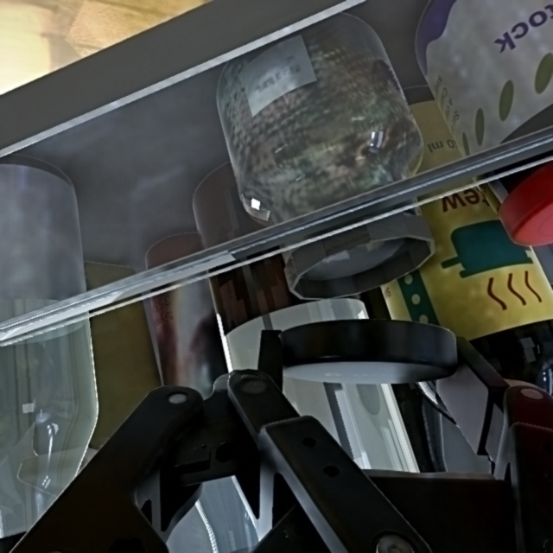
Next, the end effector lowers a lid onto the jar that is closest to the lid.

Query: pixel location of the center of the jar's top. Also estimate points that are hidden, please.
[362, 272]
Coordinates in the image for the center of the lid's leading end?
[363, 339]
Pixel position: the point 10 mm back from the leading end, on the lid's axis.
[364, 368]
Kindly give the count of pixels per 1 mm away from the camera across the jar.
0.9
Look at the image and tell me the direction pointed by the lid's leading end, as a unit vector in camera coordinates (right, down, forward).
[0.03, -0.95, 0.32]
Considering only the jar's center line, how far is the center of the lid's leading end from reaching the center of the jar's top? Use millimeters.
22.1 mm
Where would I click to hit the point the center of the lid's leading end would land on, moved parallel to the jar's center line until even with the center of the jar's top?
[345, 279]
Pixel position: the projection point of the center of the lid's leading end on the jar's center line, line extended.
[381, 332]
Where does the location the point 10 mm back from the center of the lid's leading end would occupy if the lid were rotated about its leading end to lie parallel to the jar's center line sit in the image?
[372, 367]
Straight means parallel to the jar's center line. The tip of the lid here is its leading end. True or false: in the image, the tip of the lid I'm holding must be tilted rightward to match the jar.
False
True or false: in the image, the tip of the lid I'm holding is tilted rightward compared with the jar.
True
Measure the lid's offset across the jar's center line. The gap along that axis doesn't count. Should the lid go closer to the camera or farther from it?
Closer
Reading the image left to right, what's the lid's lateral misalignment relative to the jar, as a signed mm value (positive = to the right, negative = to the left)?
-6.5 mm
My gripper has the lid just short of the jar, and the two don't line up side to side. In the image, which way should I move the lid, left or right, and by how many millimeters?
Right, 6.5 mm
